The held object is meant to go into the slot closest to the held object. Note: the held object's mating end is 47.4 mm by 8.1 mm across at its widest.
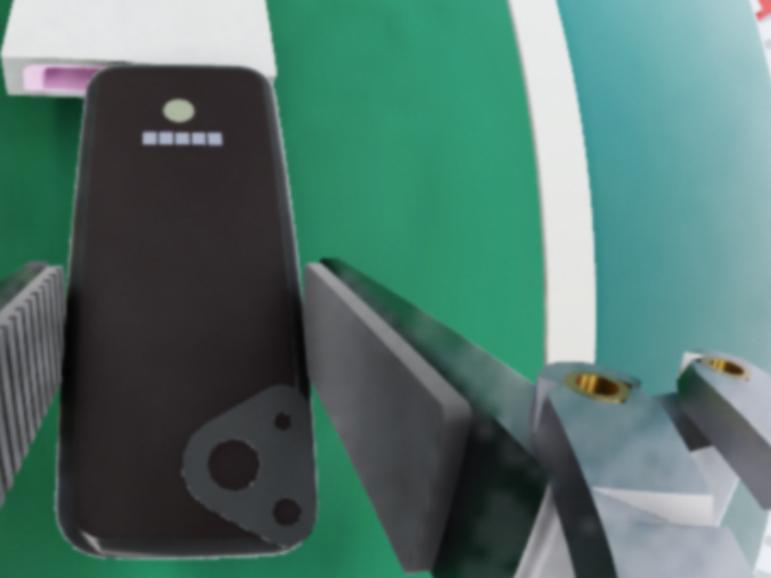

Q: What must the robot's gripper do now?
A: Tilt the held object's rear end 5° to the far side, pivoting on its leading end. Roll it 7° clockwise, as seen from its rear end. Shift the held object 13 mm left and 7 mm to the far side. Then push it straight in.

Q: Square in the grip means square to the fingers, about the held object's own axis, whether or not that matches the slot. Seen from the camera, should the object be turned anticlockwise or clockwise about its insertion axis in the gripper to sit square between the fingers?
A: Anticlockwise

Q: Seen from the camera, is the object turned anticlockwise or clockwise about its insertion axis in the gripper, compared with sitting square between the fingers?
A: Clockwise
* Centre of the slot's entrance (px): (130, 81)
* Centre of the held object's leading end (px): (179, 70)
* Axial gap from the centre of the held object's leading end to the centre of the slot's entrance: 2 mm
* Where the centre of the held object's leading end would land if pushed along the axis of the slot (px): (179, 64)
